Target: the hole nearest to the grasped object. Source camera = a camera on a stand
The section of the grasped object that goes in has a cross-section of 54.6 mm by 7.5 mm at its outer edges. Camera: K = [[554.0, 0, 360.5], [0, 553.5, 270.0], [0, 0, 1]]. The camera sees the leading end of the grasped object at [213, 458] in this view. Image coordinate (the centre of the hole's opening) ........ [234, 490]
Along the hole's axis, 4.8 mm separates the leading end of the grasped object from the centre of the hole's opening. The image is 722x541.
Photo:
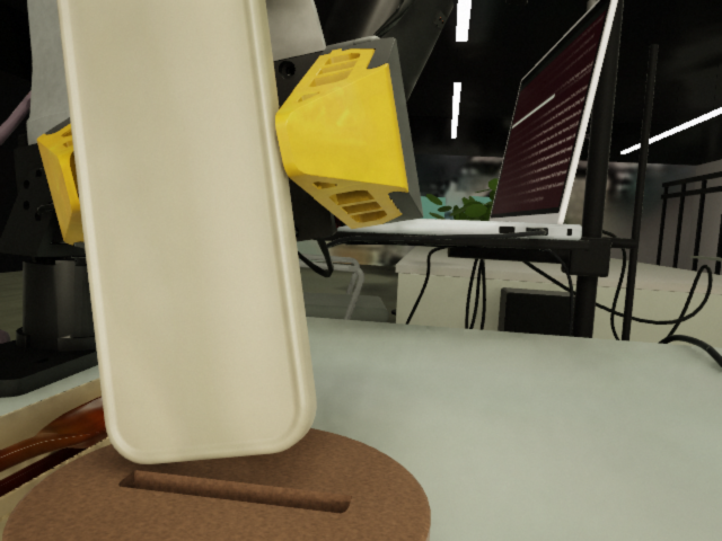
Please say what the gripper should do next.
Swing the grasped object's upper end 9° to the right and 9° toward the viewer, pivoting on its lower end. Turn it 3° anticlockwise, as seen from its upper end. Shift the grasped object 5 mm to the right and 8 mm toward the viewer. Then slide it straight in.
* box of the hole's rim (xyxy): [115, 470, 352, 514]
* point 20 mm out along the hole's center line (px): [237, 409]
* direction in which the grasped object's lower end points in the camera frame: [0.13, 0.99, -0.04]
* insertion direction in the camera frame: [-0.06, 1.00, 0.08]
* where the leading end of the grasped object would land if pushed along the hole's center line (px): [212, 476]
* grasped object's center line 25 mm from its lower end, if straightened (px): [217, 360]
